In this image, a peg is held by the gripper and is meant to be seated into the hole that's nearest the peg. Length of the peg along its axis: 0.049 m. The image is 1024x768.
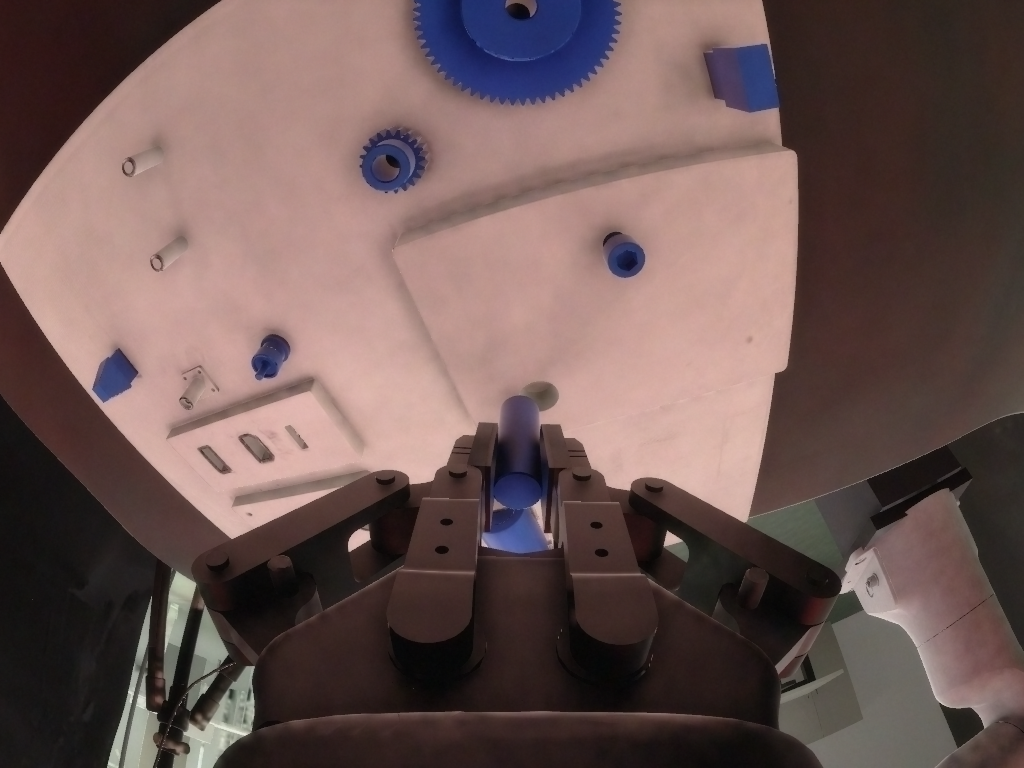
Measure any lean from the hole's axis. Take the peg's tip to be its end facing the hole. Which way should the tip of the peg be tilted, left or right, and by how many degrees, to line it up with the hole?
Left, 3 degrees

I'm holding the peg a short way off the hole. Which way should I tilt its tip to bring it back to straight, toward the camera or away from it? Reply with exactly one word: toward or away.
toward

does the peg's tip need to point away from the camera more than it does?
no

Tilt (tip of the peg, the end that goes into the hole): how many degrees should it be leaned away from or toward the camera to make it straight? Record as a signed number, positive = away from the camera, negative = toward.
-12°

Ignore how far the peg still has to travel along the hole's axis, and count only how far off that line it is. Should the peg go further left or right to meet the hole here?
right

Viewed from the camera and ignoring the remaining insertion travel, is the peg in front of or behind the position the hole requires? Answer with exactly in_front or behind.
in_front

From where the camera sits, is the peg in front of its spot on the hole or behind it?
in front

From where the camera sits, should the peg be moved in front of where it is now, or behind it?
behind
